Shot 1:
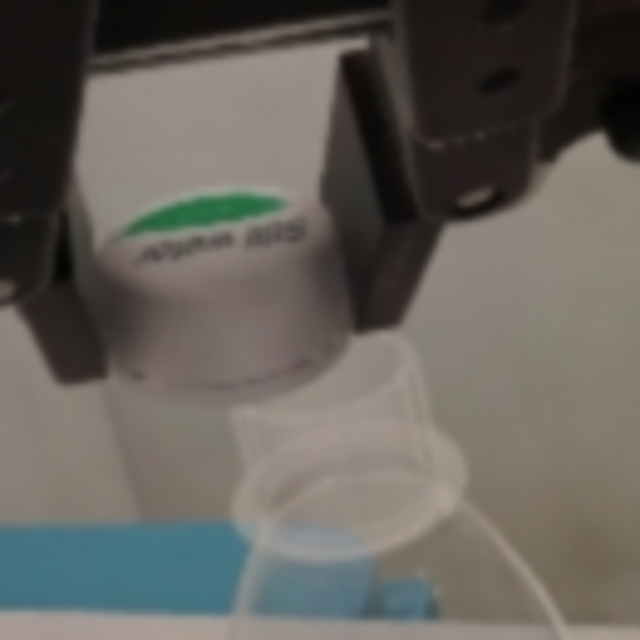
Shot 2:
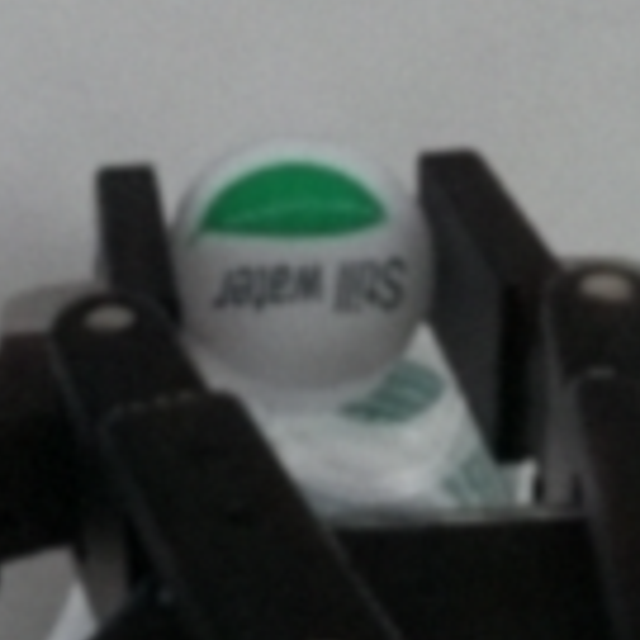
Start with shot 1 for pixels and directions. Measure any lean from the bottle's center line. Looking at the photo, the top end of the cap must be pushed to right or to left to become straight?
left
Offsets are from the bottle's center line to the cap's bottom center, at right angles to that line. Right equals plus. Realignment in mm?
10.3 mm
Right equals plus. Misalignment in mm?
-10.3 mm
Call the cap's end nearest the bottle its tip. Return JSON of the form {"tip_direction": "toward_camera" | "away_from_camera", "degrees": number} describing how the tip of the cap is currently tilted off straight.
{"tip_direction": "away_from_camera", "degrees": 7}
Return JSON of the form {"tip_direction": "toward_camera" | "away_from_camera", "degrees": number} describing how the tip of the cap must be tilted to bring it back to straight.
{"tip_direction": "toward_camera", "degrees": 7}
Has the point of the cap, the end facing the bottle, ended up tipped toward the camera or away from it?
Away from it
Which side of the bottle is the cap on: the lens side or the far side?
the far side
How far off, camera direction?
5.8 mm too far from the camera.
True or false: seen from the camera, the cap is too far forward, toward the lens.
False
